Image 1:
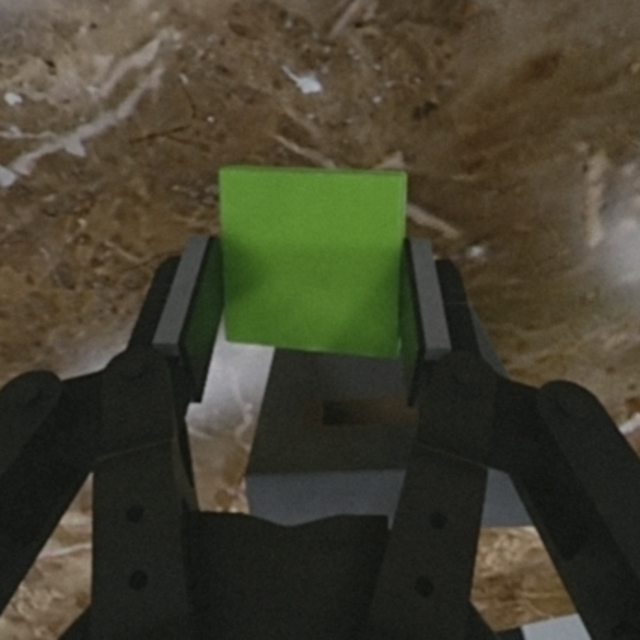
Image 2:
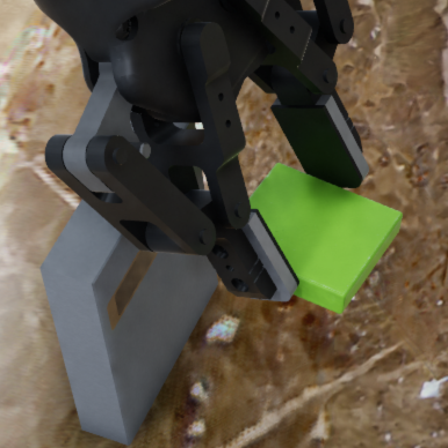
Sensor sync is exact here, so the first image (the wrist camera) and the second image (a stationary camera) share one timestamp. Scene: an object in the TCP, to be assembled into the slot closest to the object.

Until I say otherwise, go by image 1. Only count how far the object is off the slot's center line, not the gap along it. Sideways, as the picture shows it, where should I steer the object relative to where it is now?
Further right
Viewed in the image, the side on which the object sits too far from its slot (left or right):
Left
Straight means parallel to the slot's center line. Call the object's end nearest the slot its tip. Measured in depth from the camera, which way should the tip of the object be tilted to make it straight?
Away from the camera
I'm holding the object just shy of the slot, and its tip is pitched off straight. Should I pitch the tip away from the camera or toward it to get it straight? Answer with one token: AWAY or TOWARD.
AWAY
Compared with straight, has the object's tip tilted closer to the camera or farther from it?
Closer to the camera.
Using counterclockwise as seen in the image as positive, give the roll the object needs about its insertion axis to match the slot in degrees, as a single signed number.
10
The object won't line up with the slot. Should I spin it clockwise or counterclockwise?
Spin it 10° counterclockwise.
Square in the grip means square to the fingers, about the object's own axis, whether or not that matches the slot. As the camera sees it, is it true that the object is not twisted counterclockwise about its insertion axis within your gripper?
Yes
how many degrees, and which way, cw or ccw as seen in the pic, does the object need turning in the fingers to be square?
11° ccw
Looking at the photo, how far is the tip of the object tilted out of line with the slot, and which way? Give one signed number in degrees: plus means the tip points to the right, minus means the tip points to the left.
-4°
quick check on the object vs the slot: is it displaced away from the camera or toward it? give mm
toward the camera, 3.3 mm
